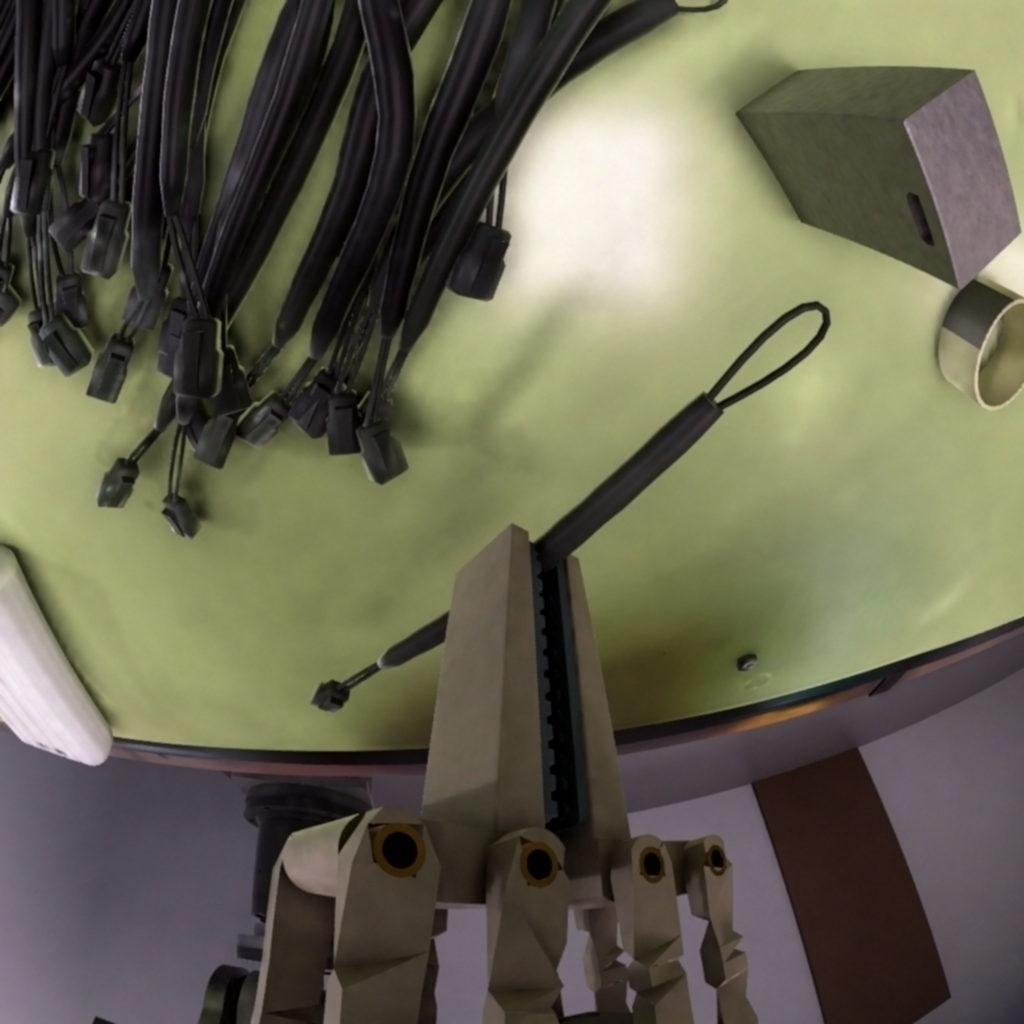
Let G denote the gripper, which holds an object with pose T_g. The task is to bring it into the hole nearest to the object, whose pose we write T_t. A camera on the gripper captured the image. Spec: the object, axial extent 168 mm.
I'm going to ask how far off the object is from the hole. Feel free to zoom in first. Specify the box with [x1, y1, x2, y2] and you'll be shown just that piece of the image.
[564, 50, 1024, 510]
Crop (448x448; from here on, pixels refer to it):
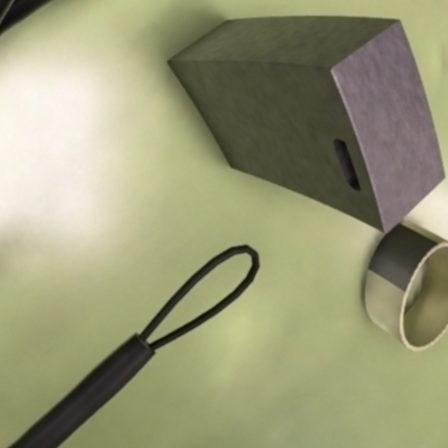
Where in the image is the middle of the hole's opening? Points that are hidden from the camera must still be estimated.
(346, 164)
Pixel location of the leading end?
(257, 251)
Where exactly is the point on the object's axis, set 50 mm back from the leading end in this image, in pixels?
(42, 426)
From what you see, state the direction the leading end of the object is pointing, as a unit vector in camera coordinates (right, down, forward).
[0.65, -0.55, -0.52]
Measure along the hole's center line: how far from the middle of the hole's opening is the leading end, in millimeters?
28.4 mm
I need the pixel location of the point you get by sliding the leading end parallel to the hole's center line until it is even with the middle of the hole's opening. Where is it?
(360, 165)
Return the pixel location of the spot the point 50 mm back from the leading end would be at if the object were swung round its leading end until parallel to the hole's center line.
(29, 432)
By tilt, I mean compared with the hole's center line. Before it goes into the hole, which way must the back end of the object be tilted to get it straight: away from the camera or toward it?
The back end must be tilted 10° toward the camera.
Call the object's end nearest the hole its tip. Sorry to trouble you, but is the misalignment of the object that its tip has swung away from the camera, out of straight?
No
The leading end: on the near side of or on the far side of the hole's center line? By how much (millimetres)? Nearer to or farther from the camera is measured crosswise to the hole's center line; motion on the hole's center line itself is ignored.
near side, 3.7 mm
